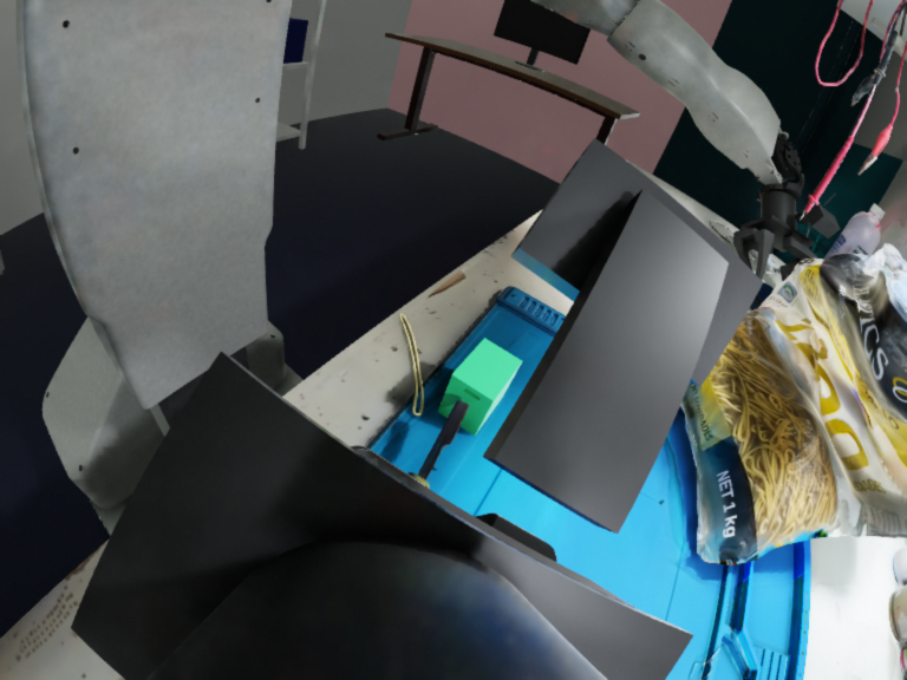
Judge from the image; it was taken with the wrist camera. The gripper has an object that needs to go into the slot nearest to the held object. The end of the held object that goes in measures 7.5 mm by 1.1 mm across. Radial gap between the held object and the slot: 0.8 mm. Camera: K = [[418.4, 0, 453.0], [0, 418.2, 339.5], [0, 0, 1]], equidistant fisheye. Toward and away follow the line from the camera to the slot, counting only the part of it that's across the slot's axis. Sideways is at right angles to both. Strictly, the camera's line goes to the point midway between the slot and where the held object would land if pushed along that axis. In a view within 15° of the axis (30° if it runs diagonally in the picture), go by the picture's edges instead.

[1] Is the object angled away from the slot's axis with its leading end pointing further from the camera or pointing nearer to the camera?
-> Nearer
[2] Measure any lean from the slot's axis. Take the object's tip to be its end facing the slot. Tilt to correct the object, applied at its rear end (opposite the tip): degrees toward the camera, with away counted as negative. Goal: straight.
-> 6°
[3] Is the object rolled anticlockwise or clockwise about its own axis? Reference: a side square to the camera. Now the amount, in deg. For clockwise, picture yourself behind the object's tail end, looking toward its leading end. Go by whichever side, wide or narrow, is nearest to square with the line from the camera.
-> Hard to tell from this view: somewhere between 31° clockwise and 3° clockwise. I'd look again from closer, or from another side.
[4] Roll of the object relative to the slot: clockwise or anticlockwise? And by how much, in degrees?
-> Unclear from this view: probably between 20° clockwise and 8° anticlockwise. A closer look or another angle would help.
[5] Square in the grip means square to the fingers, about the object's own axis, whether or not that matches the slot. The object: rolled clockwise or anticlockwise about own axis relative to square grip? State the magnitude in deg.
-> Unclear from this view: probably between 15° clockwise and 13° anticlockwise. A closer look or another angle would help.
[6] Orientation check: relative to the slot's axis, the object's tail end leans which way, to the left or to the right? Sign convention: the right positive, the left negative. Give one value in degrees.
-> 8
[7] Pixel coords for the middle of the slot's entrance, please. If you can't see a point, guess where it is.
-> (471, 393)
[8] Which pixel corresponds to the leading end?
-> (464, 402)
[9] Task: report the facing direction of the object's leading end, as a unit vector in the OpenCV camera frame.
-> [0.43, -0.64, 0.63]
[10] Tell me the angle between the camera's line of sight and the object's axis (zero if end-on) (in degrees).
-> 57°
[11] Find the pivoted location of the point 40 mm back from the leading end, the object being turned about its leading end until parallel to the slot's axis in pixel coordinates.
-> (416, 460)
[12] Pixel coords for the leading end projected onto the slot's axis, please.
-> (464, 402)
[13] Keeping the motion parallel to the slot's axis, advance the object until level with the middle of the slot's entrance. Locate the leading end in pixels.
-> (471, 393)
